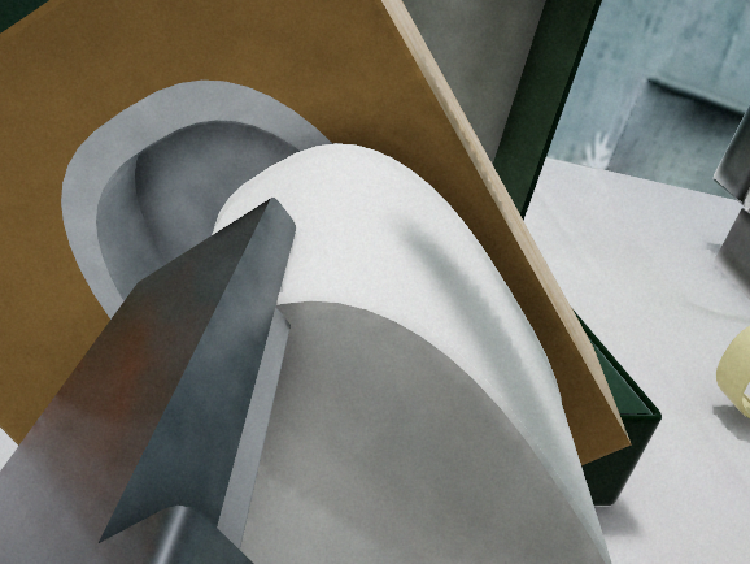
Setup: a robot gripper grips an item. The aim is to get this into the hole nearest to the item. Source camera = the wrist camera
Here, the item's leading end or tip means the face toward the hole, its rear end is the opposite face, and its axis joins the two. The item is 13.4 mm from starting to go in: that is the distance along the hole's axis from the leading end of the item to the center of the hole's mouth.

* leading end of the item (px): (397, 345)
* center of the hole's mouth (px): (286, 323)
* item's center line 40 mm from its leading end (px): (402, 541)
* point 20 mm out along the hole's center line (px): (269, 392)
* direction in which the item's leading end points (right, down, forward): [0.00, -0.45, 0.89]
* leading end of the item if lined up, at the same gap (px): (275, 367)
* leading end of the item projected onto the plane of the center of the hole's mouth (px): (398, 302)
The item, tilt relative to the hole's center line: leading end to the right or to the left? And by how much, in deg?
left, 1.0 degrees
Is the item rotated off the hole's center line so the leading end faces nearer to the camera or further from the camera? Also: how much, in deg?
nearer, 0.2 degrees
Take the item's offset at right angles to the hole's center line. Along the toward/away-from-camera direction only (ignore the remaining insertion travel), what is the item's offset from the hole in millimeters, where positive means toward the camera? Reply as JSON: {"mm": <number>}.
{"mm": 7.1}
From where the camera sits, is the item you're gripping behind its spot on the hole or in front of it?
In front
